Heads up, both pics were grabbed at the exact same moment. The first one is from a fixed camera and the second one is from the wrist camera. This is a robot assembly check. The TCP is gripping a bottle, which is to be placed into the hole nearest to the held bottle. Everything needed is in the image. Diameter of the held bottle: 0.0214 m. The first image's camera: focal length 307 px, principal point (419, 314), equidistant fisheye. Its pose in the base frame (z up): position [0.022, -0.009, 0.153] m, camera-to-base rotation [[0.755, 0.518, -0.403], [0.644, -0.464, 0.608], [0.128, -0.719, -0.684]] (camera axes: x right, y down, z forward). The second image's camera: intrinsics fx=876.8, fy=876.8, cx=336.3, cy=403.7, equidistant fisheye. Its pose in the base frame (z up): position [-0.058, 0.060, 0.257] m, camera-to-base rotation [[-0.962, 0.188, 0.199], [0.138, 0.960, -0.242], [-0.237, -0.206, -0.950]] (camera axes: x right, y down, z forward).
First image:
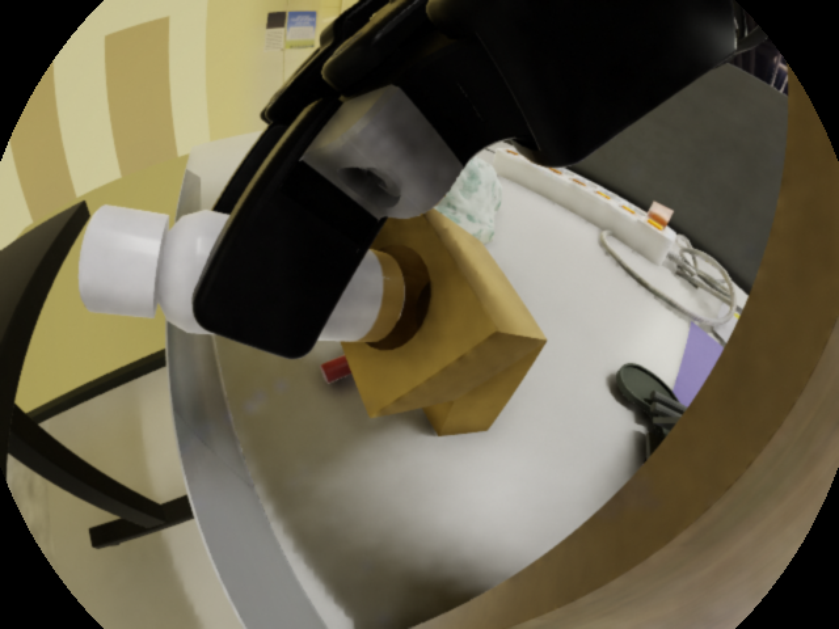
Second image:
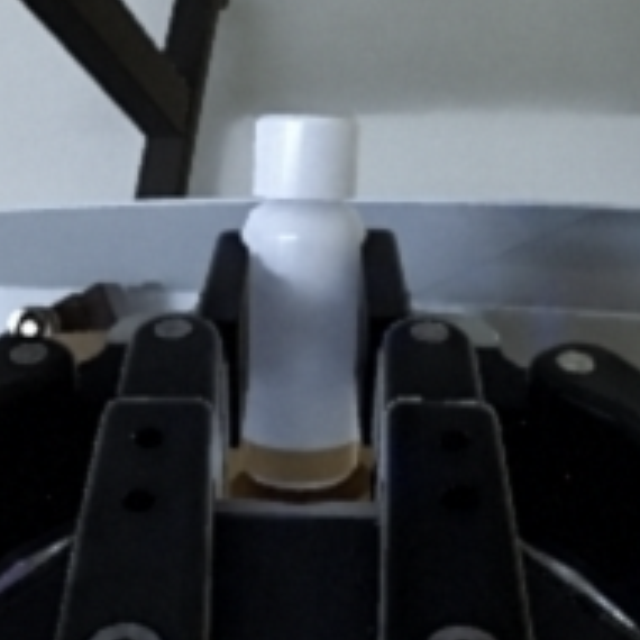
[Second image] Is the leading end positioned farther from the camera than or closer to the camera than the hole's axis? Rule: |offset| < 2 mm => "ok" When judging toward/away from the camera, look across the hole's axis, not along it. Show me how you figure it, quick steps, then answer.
The second image: leading end at (297, 470), hole at (300, 482)
The first image: leading end at (379, 297), hole at (386, 296)
Let g be the gap along the axis, d the offset away from the second image's camera, and s the offset to the right in the second image
s ≈ -0.3 mm
In the second image it looks 2.3 mm out along the axis: 0.9 g + 0.44 d = 2.3
In the first image it looks 0.7 mm across the axis (down is positive): 0.99 d - 0.13 s = 0.7
Solving: g = 2.2 mm, d = 0.7 mm
Final answer: ok
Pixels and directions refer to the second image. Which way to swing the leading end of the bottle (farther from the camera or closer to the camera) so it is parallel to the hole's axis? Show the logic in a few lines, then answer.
If it were straight, the bottle would be seen about 65° from end-on
It's seen about 69° from end-on
Its back end leans 69 - 65 = 4° farther from the camera, so its leading end points closer to the camera
Final answer: Farther
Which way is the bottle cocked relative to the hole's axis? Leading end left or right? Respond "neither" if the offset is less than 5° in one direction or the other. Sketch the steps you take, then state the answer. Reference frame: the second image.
Leading end at (297, 470)
50 mm back along its center line: (305, 193)
If it were straight, that would be at (271, 196)
The difference has a component of 34.6 px right
At about 5.97 px/mm, that's 34.6 / 5.97 = 5.8 mm
Its back end leans asin(5.8 / 50) = 7° that way, so its leading end points left
Final answer: Left
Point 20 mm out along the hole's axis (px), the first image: (320, 281)
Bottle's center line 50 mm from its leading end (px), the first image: (157, 266)
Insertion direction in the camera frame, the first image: [0.59, 0.11, 0.80]
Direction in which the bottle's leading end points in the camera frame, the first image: [0.69, 0.08, 0.72]
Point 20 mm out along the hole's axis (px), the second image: (290, 380)
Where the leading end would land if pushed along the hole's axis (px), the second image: (298, 481)
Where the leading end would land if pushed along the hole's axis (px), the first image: (386, 299)
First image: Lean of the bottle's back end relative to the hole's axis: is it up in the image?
No
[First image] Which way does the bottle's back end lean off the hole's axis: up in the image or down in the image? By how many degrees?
Down, 3°
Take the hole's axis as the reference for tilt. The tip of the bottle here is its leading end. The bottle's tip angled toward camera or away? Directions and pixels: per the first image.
toward
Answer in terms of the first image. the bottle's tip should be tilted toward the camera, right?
no
